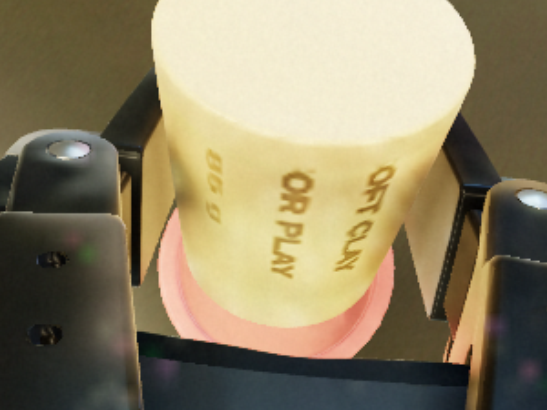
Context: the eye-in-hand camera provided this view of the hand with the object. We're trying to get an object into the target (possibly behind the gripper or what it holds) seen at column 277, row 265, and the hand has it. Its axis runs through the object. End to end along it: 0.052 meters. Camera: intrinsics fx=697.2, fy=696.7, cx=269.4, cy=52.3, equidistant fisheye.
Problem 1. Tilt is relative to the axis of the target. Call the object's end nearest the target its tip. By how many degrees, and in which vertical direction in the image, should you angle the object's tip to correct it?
23° up
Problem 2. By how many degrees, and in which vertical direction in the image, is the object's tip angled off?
23° down
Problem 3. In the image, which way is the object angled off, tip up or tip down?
Tip down
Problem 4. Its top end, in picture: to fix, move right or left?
left
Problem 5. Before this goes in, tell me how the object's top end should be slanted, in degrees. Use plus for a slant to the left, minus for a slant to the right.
+3°
